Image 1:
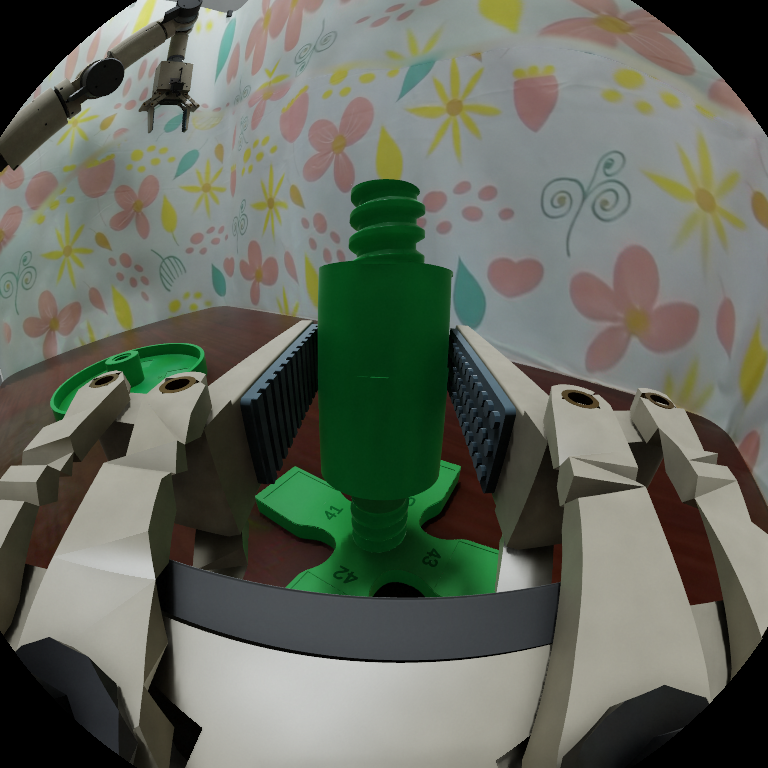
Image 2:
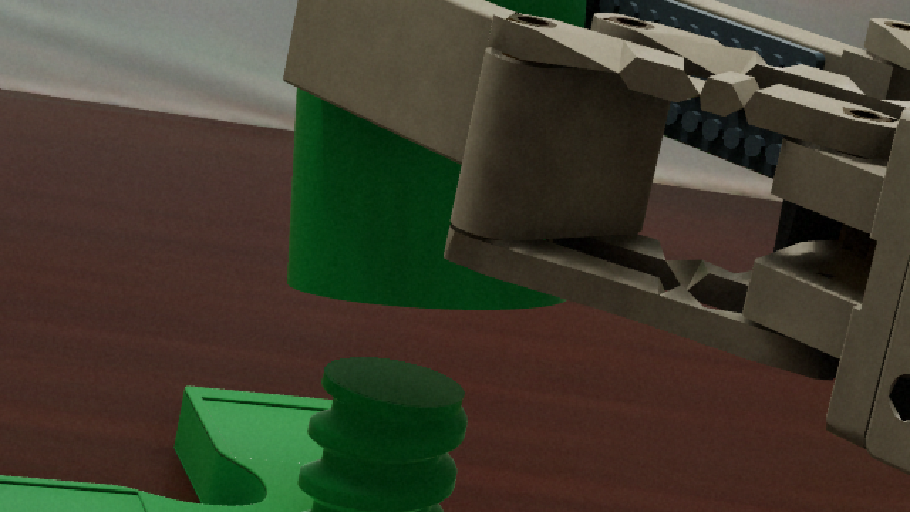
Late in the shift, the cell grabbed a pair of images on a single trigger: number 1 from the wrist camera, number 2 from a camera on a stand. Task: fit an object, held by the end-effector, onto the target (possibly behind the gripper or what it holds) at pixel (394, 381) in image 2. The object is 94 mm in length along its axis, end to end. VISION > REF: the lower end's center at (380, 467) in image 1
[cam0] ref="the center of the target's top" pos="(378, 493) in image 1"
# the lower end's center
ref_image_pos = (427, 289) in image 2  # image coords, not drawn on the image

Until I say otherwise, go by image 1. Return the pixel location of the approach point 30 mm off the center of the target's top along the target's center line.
(379, 429)
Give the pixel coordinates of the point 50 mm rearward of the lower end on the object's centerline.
(384, 324)
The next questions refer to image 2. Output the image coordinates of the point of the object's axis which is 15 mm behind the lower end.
(433, 189)
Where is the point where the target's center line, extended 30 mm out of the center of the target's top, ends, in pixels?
(431, 191)
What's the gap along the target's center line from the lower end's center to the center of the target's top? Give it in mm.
15.5 mm
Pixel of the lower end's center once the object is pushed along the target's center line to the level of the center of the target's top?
(408, 386)
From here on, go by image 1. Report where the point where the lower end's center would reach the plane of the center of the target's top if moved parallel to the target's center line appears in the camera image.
(379, 497)
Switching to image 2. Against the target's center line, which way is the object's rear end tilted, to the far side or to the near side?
Far side
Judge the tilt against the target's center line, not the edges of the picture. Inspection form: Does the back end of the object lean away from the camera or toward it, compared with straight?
The back end leans 8.3° away from the camera.
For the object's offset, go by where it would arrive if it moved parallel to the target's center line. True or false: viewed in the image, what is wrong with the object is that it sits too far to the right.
True
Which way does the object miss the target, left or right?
right
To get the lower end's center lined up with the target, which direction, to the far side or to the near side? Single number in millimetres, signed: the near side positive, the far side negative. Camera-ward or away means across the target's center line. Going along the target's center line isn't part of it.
-1.3
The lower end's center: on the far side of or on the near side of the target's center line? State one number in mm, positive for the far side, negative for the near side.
-1.3
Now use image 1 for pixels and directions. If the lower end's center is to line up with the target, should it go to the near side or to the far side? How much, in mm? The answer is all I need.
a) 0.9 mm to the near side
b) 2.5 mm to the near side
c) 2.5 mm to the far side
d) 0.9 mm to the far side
c
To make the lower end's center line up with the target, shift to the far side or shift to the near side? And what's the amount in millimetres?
Far side, 2.5 mm
